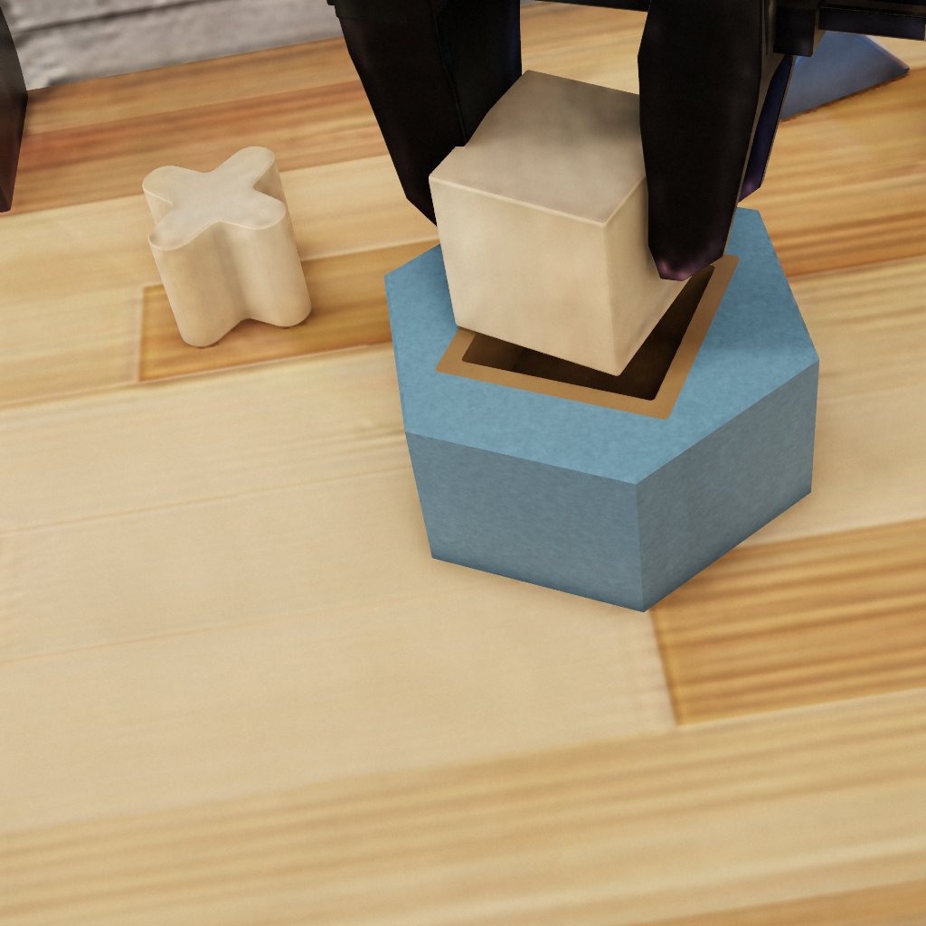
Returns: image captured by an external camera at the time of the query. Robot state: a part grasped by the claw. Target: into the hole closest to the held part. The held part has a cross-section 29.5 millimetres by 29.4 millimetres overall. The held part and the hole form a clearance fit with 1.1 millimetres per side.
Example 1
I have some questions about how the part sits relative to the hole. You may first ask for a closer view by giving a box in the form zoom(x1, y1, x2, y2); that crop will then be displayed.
zoom(340, 0, 860, 520)
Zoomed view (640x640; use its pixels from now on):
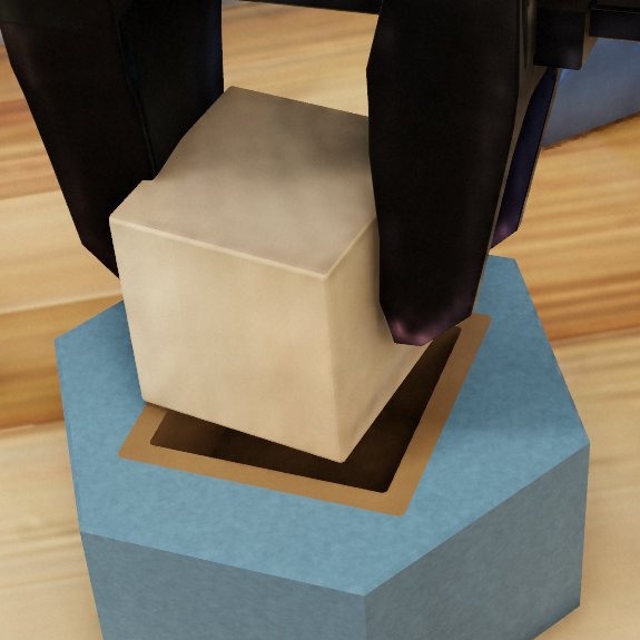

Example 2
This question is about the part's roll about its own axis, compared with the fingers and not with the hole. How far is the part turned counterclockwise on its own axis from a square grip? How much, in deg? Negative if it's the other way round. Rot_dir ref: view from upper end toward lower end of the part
-8.3

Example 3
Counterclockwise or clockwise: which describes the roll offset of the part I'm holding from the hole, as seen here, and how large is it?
Clockwise, 8.6°.

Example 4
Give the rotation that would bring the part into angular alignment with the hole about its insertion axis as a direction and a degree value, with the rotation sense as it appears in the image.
anticlockwise 8.6 deg

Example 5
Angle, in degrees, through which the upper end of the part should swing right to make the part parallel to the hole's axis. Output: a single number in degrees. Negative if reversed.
0.9

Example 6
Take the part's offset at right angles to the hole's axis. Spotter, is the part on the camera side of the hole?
No

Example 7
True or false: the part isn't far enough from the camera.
False
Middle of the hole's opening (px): [307, 385]
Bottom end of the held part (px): [295, 361]
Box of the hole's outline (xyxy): [148, 288, 462, 493]
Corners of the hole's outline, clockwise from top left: [238, 288], [462, 327], [386, 493], [148, 444]
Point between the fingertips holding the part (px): [299, 270]
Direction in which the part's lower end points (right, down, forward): [0.14, 0.67, 0.73]

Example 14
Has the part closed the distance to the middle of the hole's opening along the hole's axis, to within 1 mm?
Yes
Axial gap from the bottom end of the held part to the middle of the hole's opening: 0.5 mm
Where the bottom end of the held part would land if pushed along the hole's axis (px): [295, 364]
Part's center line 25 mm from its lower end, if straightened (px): [281, 205]
